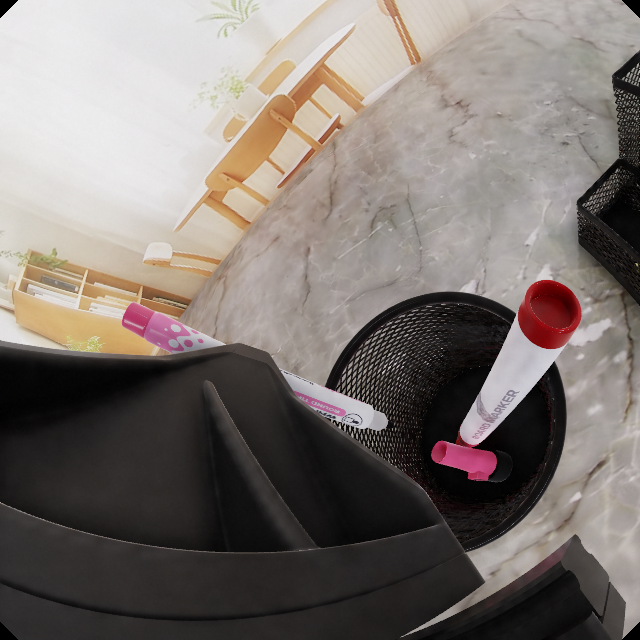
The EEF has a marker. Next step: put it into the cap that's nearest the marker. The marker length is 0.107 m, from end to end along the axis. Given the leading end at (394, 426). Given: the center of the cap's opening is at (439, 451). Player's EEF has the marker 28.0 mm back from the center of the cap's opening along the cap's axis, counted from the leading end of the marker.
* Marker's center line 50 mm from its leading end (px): (284, 386)
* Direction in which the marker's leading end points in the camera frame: [0.85, 0.43, 0.32]
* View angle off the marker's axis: 50°
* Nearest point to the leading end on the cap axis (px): (390, 436)
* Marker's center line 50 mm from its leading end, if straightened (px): (280, 383)
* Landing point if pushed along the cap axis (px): (442, 442)
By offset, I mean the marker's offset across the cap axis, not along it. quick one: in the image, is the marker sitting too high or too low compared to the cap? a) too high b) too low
a
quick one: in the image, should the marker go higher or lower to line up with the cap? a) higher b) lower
b
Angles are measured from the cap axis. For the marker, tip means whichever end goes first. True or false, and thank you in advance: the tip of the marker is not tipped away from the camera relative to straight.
False
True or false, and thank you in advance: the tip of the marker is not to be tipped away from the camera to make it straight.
True
